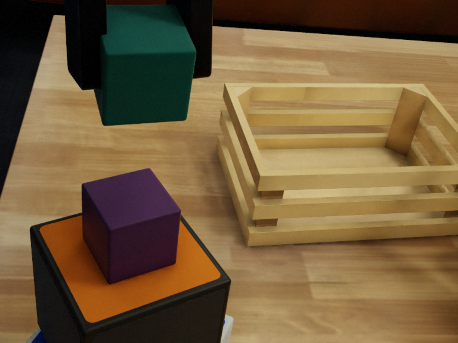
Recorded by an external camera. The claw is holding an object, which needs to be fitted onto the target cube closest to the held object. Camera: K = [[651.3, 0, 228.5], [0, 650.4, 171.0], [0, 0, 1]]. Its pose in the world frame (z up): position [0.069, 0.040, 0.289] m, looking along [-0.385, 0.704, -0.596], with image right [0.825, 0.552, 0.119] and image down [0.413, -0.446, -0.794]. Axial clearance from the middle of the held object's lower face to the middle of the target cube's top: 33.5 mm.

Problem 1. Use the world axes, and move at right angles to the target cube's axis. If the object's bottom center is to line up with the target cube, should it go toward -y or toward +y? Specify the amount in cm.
0.55 cm -y
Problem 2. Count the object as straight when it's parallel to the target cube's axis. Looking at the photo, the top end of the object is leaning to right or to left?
right
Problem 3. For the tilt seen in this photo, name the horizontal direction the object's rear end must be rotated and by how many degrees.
Left, 2°
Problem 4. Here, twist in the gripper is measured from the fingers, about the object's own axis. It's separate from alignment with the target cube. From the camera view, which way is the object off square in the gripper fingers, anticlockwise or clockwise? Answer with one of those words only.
clockwise
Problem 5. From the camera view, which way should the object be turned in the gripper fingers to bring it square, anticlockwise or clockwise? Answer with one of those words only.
anticlockwise
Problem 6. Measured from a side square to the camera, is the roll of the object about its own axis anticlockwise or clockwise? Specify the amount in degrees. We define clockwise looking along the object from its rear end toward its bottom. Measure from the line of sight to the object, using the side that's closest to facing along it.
14° anticlockwise
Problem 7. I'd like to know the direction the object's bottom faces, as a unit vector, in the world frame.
[-0.09, 0.07, -0.99]
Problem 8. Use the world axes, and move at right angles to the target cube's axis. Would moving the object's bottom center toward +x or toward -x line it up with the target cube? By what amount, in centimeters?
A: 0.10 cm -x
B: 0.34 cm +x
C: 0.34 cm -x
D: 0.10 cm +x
B
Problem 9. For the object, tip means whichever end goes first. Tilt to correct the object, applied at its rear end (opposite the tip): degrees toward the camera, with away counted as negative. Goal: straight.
-6°
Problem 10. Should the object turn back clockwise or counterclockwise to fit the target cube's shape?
counterclockwise
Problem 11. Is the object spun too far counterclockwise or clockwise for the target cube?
Clockwise
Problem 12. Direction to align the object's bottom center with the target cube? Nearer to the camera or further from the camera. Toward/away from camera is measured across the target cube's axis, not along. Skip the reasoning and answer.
Nearer
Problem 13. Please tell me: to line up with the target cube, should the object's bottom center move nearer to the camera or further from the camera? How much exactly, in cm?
0.64 cm nearer
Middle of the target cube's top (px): (130, 196)
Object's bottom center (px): (137, 98)
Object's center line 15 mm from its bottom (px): (140, 57)
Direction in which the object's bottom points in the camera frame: [-0.16, 0.72, 0.67]
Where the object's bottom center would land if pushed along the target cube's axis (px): (133, 184)
